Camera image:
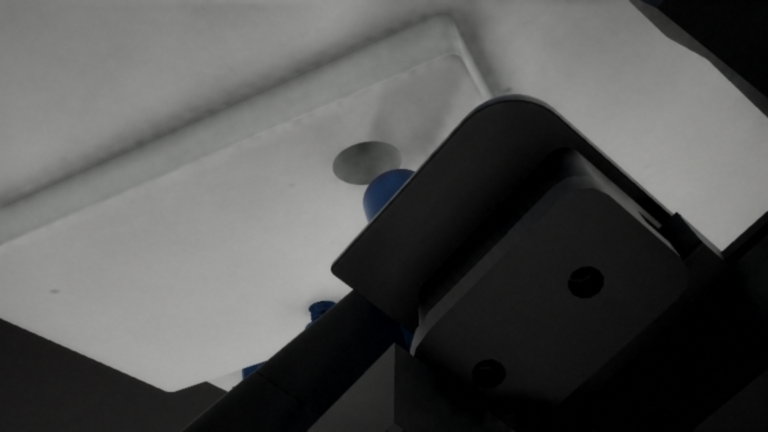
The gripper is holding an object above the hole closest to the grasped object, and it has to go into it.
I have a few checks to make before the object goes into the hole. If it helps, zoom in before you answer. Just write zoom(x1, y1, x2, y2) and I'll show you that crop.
zoom(290, 60, 470, 240)
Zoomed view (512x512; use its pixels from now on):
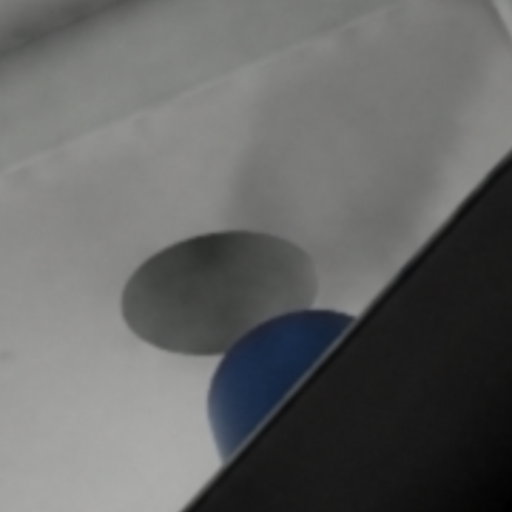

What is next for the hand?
Tilt the object's tail end 5° left and 24° away from the camera, pivoting on its leading end. Shift the object 5.2 mm left and 1.7 mm away from the camera. Then push it straight in.
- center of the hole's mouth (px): [221, 296]
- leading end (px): [304, 394]
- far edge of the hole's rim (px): [233, 352]
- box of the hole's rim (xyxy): [123, 233, 319, 354]
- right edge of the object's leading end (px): [400, 371]
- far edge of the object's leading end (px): [322, 475]
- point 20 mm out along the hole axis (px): [256, 494]
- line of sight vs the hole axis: 53°
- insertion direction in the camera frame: [-0.15, -0.83, 0.54]
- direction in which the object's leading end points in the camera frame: [-0.19, -0.51, 0.84]
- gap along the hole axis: 12.6 mm
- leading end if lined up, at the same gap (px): [243, 418]
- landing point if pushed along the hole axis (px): [280, 273]
